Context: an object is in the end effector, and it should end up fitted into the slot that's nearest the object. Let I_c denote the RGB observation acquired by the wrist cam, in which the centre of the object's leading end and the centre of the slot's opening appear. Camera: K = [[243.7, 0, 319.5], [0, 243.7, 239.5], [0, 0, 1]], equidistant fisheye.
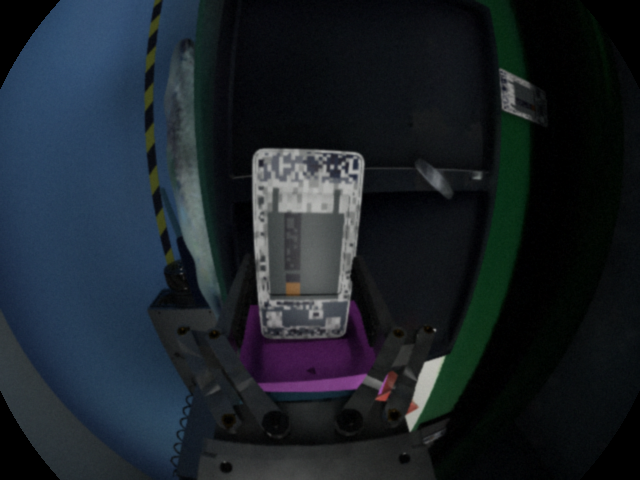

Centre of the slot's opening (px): (306, 338)
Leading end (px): (303, 336)
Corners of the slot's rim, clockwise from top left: (262, 336), (346, 331), (349, 338), (262, 343)
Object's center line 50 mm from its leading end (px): (304, 293)
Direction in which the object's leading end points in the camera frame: [-0.05, 0.94, 0.34]
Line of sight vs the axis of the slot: 48°
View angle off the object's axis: 47°
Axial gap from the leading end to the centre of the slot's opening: 2 mm
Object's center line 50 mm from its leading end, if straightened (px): (303, 292)
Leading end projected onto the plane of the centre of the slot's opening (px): (303, 338)
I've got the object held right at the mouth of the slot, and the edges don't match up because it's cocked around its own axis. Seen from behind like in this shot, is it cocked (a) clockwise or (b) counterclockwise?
a
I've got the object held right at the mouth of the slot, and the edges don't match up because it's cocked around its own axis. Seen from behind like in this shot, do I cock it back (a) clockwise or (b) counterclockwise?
b
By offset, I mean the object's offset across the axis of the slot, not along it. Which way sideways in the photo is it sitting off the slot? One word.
left
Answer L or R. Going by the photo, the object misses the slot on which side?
L
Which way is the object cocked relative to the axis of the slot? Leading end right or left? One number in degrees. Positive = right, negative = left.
-1
